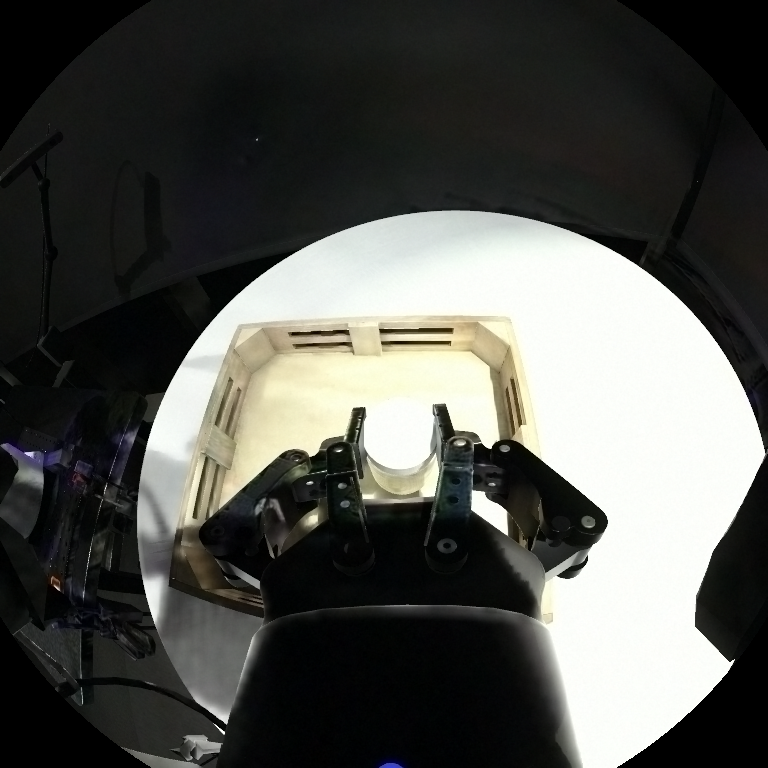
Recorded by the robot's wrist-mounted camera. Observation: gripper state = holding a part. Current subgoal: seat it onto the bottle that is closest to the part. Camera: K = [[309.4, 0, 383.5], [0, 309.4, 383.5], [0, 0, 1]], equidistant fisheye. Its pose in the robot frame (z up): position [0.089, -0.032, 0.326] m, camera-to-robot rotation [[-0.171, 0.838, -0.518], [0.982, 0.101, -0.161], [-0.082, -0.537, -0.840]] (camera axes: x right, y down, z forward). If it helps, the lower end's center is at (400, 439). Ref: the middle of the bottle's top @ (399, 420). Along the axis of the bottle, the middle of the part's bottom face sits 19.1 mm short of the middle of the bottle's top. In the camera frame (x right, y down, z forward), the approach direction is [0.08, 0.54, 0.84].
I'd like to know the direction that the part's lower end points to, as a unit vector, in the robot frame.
[-0.02, 0.00, -1.00]

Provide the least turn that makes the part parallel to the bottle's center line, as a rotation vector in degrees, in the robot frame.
[0, -1, 0]

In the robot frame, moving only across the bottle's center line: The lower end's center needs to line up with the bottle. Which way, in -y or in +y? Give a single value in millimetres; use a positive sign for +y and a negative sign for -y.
-4.4

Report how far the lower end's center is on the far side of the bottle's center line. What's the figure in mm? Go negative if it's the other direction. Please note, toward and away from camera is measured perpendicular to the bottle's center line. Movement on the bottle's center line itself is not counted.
-20.8

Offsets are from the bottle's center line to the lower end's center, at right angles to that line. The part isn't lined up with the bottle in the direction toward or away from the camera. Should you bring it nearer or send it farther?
Farther

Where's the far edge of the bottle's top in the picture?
(397, 396)

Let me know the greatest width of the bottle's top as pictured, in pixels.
56

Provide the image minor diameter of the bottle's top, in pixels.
50

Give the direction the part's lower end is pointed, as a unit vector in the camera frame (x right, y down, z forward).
[0.08, 0.52, 0.85]

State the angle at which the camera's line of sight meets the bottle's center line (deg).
26

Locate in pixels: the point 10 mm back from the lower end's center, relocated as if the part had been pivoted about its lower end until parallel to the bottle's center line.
(400, 432)

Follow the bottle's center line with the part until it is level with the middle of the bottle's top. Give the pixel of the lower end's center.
(401, 451)
